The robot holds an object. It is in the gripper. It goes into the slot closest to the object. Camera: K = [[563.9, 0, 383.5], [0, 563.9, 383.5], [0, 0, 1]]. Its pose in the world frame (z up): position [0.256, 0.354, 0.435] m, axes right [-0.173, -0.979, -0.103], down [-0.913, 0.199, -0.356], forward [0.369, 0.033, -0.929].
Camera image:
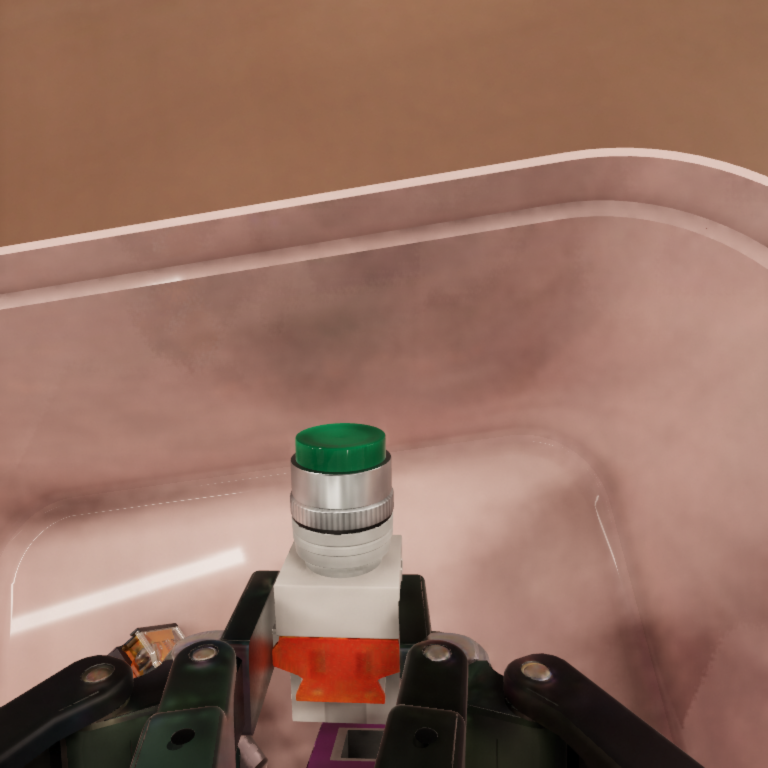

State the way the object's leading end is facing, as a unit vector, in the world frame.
[-0.82, 0.19, -0.54]

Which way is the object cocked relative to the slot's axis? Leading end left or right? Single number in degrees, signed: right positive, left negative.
0

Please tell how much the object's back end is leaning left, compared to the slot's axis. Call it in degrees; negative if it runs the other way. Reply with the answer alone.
0

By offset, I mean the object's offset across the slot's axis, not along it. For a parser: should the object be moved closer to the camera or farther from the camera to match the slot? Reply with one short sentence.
It should be moved farther from the camera.

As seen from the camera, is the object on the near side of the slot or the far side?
near

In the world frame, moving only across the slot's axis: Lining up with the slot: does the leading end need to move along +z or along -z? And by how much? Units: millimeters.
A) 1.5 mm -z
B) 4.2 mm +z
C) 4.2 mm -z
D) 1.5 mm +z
C

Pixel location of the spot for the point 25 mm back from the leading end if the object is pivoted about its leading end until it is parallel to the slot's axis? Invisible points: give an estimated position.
(347, 620)

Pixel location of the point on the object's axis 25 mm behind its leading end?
(345, 632)

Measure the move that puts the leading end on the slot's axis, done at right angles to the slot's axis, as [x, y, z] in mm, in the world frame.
[-1.6, -15.3, -4.2]

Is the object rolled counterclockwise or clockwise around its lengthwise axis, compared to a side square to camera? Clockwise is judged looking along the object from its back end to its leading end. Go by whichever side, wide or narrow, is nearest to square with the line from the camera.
clockwise

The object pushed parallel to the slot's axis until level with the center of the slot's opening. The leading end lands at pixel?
(348, 751)

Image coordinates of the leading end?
(348, 709)

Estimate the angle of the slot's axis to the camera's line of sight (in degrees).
62

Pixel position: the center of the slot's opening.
(403, 744)

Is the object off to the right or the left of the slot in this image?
The left

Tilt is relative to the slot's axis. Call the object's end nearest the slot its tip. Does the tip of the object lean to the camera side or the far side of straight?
It leans to the far side, by 16°.

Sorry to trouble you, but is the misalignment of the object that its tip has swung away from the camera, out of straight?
Yes

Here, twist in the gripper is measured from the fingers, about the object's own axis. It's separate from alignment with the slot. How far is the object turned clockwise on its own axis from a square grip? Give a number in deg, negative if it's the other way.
3

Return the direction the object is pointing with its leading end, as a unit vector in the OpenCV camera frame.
[0.01, 0.98, 0.20]
